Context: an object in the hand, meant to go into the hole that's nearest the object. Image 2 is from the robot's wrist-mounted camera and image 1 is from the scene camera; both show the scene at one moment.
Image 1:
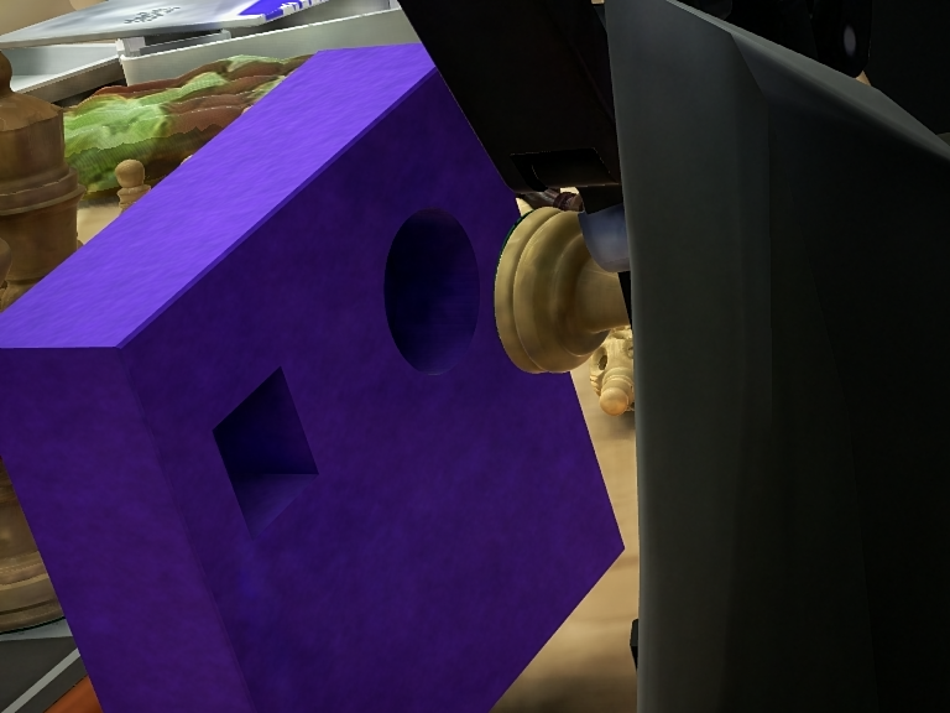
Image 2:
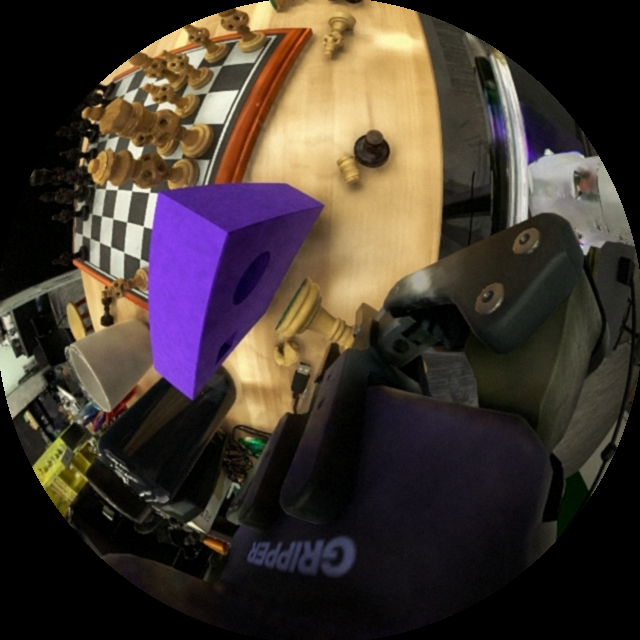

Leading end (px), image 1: (535, 289)
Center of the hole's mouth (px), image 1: (433, 290)
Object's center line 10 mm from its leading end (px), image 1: (581, 293)
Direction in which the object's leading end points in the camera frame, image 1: [-0.85, -0.08, 0.53]
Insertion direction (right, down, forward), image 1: [-0.83, 0.01, 0.56]
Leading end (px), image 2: (290, 303)
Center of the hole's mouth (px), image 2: (252, 278)
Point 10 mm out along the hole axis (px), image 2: (268, 289)
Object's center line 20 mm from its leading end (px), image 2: (324, 323)
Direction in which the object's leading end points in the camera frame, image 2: [-0.85, -0.50, -0.17]
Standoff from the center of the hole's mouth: 23.2 mm
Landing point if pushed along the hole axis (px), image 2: (252, 278)
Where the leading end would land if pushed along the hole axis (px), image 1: (433, 291)
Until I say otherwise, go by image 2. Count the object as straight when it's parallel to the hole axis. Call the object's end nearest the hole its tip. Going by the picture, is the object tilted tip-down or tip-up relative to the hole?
tip-down
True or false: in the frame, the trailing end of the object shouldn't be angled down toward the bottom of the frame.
False
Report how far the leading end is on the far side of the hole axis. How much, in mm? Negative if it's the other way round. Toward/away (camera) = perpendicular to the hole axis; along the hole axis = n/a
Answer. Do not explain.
0.2
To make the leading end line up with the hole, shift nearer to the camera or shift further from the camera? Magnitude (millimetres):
0.2 mm nearer
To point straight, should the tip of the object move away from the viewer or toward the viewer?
away
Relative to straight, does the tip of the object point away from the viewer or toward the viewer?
toward
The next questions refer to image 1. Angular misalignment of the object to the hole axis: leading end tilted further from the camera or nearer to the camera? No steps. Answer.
Nearer
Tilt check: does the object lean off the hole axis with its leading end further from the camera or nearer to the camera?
Nearer
